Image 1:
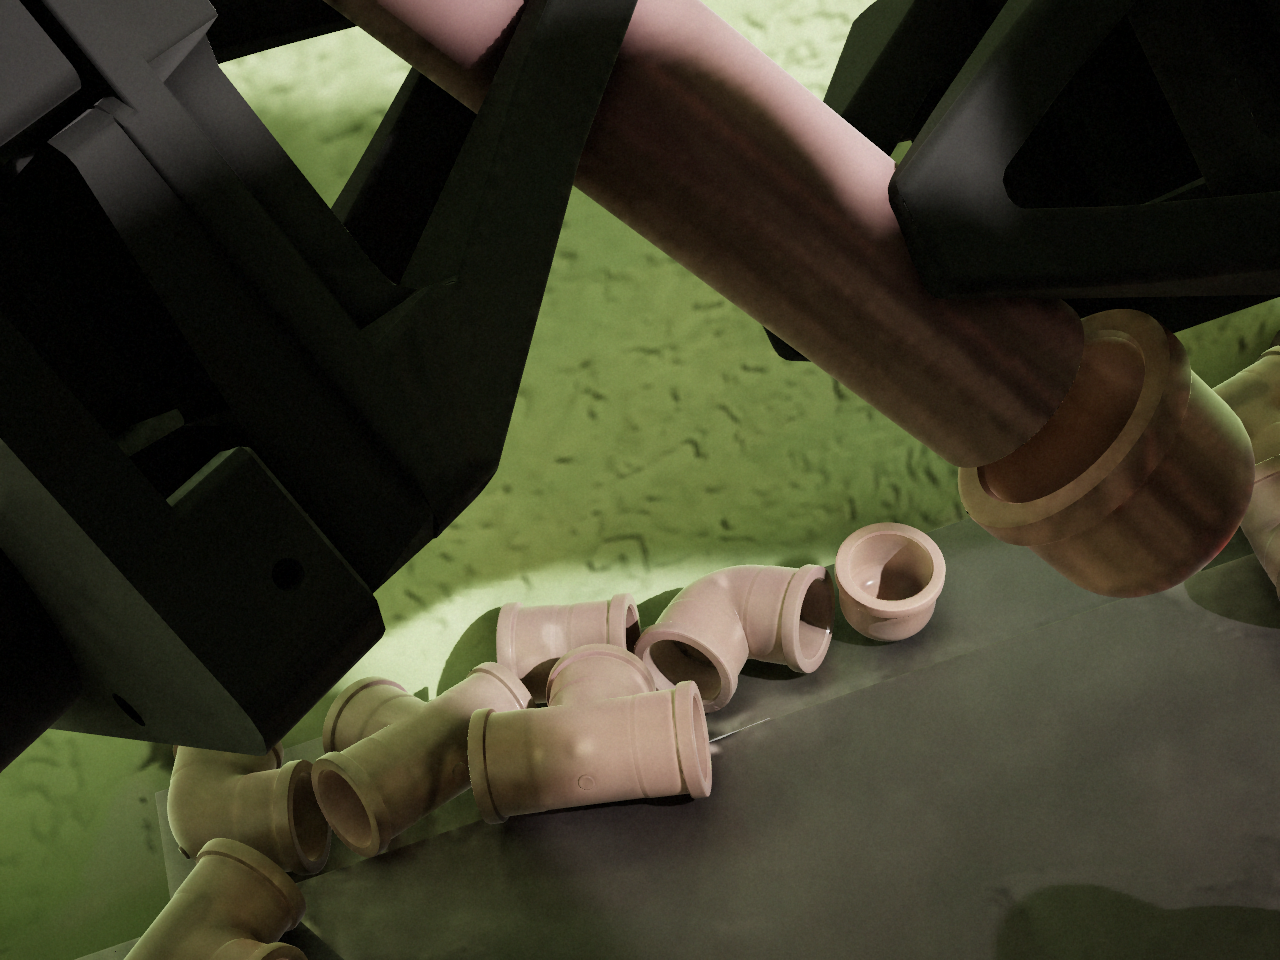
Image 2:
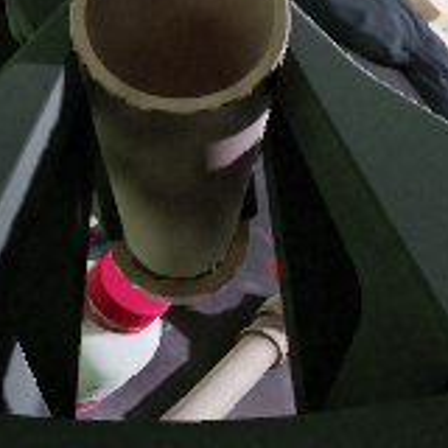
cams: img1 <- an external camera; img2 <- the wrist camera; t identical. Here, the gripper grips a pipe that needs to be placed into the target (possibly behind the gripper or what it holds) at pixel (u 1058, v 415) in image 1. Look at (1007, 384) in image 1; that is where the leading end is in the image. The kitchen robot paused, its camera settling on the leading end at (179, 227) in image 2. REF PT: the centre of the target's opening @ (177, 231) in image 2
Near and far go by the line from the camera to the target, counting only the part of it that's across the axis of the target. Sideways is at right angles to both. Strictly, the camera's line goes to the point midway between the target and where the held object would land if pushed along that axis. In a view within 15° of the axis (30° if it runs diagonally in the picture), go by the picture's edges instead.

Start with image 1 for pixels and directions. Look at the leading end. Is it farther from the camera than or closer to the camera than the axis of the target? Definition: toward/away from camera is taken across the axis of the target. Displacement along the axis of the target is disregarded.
Closer
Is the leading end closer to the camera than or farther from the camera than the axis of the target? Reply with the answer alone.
Closer
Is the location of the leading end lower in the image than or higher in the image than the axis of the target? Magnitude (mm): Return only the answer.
Lower, 1.3 mm
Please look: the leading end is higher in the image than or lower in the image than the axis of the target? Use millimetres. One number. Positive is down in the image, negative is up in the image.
1.3
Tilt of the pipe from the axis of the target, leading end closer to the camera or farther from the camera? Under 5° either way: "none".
none
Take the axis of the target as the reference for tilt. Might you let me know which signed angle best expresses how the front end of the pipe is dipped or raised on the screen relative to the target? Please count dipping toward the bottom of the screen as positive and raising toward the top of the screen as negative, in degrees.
-3°
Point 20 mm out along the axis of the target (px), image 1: (960, 329)
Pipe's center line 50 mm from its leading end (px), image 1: (733, 169)
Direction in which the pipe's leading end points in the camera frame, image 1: [0.76, 0.50, 0.42]
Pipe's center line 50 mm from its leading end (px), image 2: (179, 167)
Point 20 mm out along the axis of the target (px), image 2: (176, 208)
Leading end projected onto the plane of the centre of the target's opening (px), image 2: (180, 238)
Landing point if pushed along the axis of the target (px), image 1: (1055, 426)
